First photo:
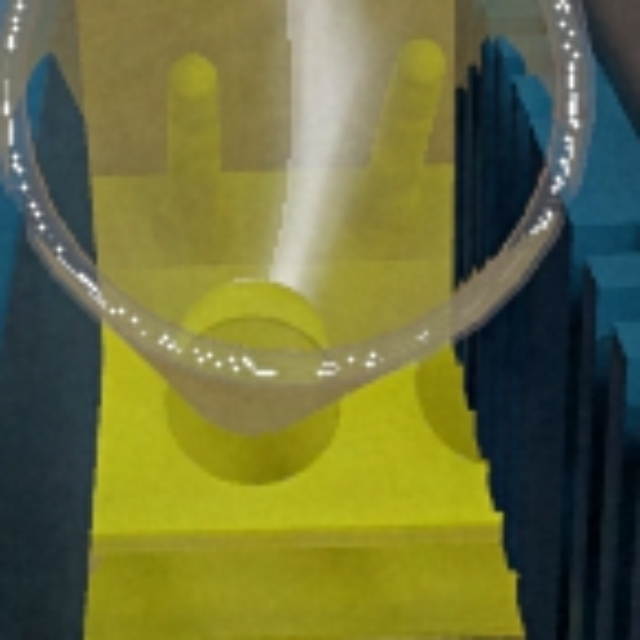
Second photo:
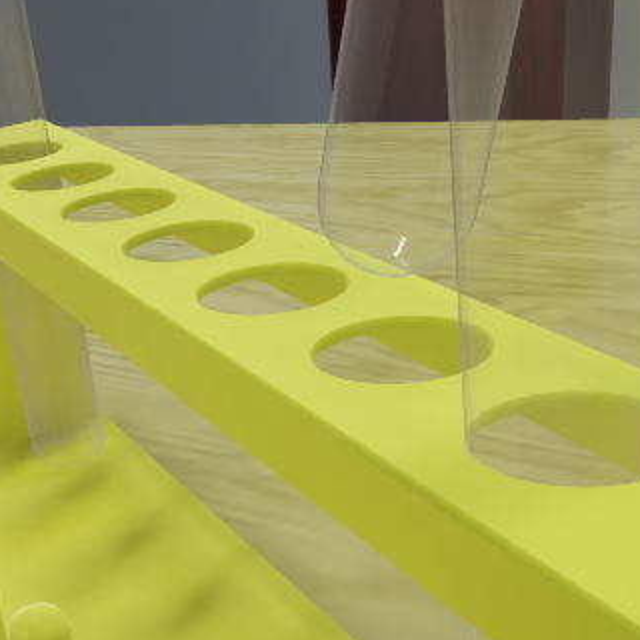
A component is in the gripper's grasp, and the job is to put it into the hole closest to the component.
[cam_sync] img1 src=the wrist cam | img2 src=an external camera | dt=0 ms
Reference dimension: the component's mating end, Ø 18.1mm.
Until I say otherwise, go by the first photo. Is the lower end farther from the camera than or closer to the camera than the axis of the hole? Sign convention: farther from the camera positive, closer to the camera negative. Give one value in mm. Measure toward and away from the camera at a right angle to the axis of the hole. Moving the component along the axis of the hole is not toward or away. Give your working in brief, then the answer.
The first photo: lower end at x=251, y=359, hole at x=253, y=399
The second photo: lower end at x=383, y=274, hole at x=400, y=347
Let g be the gap along the axis, d the offset away from the first photo's camera, and s the offset to the right in the first photo
s ≈ -0.6 mm
In the first photo it looks 4.8 mm out along the axis: 0.27 g + 0.96 d = 4.8
In the second photo it looks 8.8 mm out along the axis: 0.93 g - 0.16 d + 0.34 s = 8.8
Solving: g = 10.1 mm, d = 2.2 mm
Final answer: 2.2
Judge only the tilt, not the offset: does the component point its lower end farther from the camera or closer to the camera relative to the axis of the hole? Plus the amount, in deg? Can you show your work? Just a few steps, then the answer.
Lower end at x=251, y=359
50 mm back along its center line: x=255, y=334
If it were straight, that would be at x=264, y=213
The difference has a component of 116.6 px closer to the camera
At about 9.78 px/mm, that's 116.6 / 9.78 = 11.9 mm
Its tail end leans asin(11.9 / 50) = 14° that way, so its lower end points farther from the camera
Final answer: 14° farther
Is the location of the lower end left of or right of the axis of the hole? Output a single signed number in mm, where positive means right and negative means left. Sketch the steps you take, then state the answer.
Lower end at x=251, y=359, hole at x=253, y=399
Gap along the axis ≈ 10.0 mm
Pushed straight in, it lands at x=250, y=382
Its miss has a component of 4.7 px left
Scale that way ≈ 7.93 px/mm
Offset = 4.7 / 7.93 = 0.6 mm
Final answer: -0.6
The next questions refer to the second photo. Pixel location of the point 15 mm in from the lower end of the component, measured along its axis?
x=407, y=145
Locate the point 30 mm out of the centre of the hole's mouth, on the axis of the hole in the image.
x=392, y=98
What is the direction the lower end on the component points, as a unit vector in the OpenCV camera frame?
[-0.10, 0.91, 0.41]
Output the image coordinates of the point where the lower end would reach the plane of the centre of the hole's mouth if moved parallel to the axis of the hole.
x=386, y=353
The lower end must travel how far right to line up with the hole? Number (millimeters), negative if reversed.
1.7
